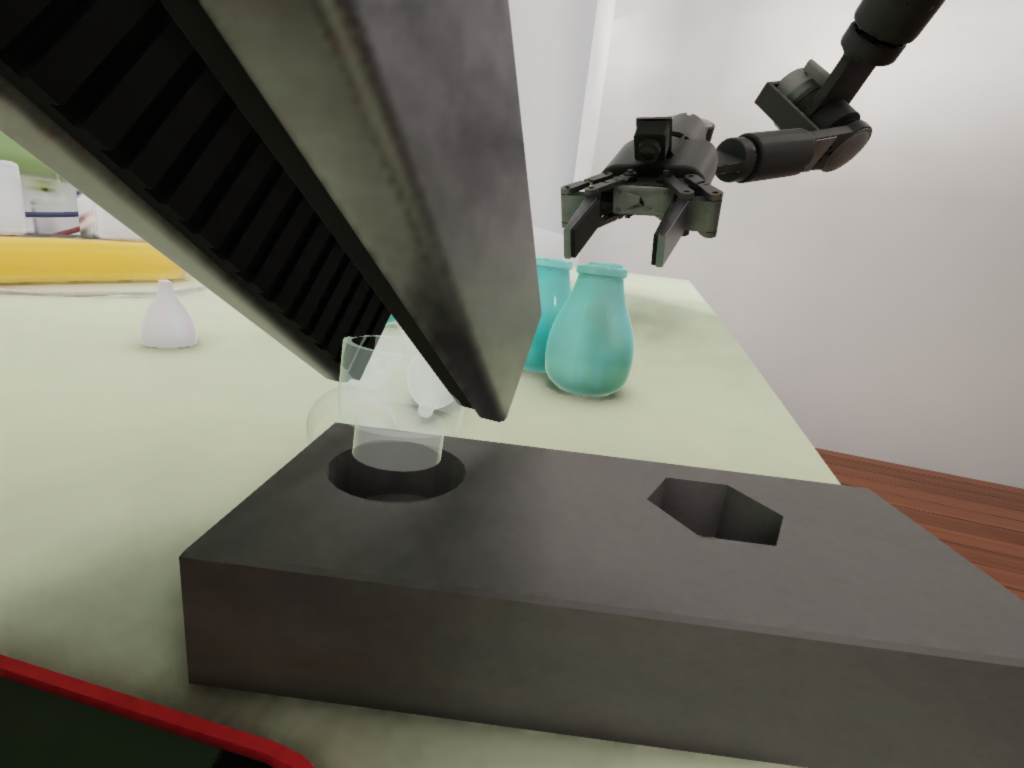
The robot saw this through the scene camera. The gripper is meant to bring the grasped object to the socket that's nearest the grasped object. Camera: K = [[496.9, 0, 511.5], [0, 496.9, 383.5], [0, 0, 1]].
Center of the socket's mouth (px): (398, 468)
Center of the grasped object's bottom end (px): (397, 454)
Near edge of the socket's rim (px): (396, 502)
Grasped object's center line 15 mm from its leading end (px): (407, 365)
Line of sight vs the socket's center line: 64°
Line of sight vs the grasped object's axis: 69°
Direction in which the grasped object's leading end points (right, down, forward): [-0.15, 0.97, 0.19]
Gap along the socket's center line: 2.5 mm
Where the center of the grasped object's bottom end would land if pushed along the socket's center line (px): (396, 468)
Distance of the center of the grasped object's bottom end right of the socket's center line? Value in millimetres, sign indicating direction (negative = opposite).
-0.3
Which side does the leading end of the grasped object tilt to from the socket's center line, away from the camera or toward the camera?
Toward
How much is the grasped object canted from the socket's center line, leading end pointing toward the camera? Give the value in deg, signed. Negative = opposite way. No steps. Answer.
+4
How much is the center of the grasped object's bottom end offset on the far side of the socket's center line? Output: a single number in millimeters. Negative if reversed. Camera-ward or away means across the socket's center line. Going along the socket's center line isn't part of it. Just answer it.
-0.1
